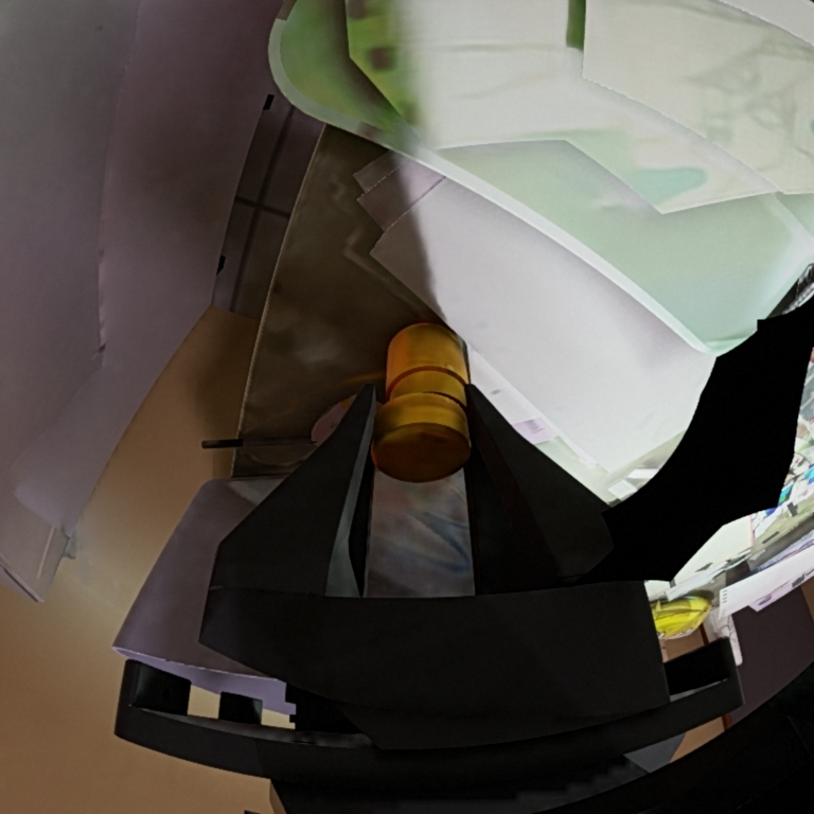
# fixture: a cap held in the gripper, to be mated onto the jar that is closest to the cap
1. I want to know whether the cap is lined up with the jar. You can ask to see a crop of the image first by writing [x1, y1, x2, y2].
[320, 300, 510, 490]
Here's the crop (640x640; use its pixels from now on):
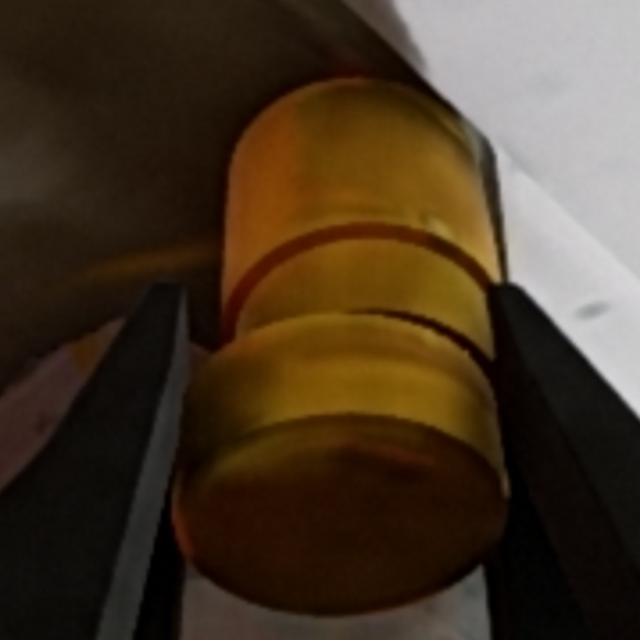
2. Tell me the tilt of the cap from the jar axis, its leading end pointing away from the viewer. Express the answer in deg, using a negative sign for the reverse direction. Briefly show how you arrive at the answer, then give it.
If it were straight, the cap would be seen about 45° from end-on
It's seen about 48° from end-on
Its tail end leans 48 - 45 = 3° away from the viewer, so its leading end points toward the viewer
Answer: -3
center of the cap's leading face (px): (336, 428)
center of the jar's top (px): (369, 413)
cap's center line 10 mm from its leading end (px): (341, 517)
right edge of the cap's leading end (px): (495, 419)
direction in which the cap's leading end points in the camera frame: [-0.02, -0.71, 0.70]
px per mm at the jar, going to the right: 11.2
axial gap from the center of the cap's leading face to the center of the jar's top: 1.2 mm
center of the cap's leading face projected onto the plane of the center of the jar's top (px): (336, 419)
